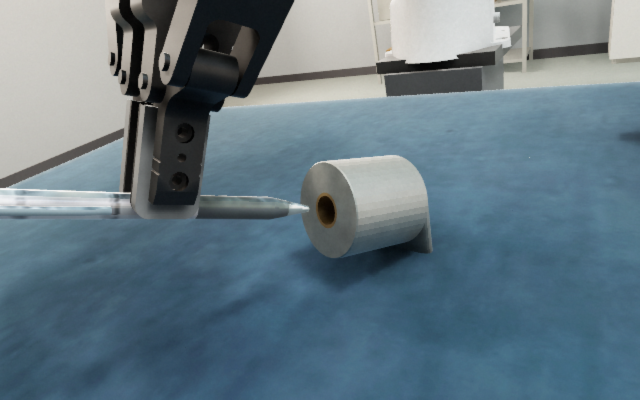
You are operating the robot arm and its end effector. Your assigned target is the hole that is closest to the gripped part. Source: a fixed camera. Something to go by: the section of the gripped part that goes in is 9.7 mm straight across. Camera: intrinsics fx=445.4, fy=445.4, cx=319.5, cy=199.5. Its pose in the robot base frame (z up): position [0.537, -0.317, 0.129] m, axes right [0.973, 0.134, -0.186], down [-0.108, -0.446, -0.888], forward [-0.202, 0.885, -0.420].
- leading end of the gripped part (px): (307, 208)
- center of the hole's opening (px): (326, 210)
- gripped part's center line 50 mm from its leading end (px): (204, 207)
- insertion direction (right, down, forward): [0.82, -0.12, 0.56]
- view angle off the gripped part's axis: 53 degrees
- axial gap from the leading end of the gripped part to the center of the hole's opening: 9.9 mm
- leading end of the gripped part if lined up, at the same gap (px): (308, 213)
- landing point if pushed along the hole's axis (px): (325, 206)

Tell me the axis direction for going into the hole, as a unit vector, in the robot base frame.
[0.70, 0.66, -0.28]

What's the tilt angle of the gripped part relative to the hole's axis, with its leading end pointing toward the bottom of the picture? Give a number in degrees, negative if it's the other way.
8

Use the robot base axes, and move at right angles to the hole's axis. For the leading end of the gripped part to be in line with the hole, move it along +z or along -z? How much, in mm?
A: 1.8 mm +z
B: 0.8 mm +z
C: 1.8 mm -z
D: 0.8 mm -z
C

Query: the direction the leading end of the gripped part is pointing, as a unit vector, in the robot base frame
[0.63, 0.64, -0.43]

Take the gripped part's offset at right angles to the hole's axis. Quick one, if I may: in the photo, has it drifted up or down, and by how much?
Up, 2.1 mm

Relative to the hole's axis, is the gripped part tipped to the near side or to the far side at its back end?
near side

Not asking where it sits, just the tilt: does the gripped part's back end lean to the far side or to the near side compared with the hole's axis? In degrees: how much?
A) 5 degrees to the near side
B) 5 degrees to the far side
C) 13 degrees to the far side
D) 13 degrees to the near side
A
